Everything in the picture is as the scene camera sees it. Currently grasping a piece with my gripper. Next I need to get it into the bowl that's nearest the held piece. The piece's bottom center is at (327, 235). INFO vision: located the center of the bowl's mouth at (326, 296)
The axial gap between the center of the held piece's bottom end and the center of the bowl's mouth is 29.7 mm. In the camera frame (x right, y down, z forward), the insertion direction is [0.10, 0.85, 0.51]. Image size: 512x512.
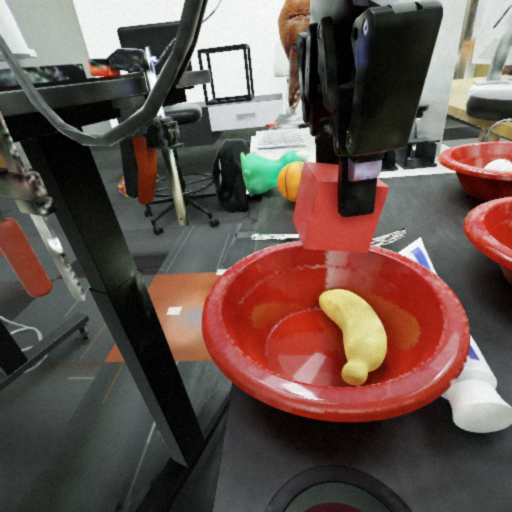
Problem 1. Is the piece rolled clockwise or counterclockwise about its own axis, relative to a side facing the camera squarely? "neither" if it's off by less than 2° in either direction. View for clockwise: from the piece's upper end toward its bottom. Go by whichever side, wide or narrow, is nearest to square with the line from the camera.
Counterclockwise

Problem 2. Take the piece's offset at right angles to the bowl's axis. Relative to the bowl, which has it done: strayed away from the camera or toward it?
away

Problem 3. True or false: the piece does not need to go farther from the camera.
True

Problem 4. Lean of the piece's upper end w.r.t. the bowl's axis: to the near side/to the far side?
Far side

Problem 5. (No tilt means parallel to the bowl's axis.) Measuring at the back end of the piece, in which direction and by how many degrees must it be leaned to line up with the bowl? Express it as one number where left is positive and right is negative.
+13°

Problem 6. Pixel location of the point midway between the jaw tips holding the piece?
(341, 201)

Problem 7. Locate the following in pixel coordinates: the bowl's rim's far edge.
(327, 244)

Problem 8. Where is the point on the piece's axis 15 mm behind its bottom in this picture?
(332, 217)

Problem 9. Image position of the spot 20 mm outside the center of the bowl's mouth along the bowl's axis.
(326, 272)

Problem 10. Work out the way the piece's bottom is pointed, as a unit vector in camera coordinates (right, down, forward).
[-0.14, 0.86, 0.49]

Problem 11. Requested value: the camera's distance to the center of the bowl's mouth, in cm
23.5 cm

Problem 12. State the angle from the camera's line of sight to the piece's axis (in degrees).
67

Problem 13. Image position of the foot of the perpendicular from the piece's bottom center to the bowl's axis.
(326, 260)

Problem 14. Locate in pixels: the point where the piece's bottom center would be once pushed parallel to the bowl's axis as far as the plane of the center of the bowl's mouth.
(326, 268)
